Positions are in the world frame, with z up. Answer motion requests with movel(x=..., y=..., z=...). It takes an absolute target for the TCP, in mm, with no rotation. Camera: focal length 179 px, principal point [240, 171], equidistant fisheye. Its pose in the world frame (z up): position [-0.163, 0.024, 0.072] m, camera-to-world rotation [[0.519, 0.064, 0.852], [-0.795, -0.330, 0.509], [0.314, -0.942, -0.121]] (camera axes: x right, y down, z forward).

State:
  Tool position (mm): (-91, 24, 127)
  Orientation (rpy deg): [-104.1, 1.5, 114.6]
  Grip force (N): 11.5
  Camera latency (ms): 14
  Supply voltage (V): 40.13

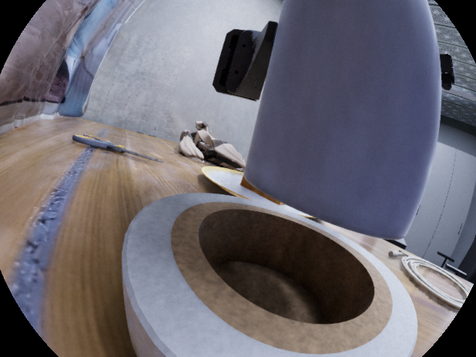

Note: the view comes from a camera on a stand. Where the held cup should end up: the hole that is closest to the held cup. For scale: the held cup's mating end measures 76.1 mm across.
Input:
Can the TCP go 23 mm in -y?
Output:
movel(x=-91, y=1, z=127)
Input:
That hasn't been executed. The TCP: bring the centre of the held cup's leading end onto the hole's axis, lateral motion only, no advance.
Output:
movel(x=-98, y=28, z=127)
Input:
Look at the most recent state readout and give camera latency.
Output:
14 ms
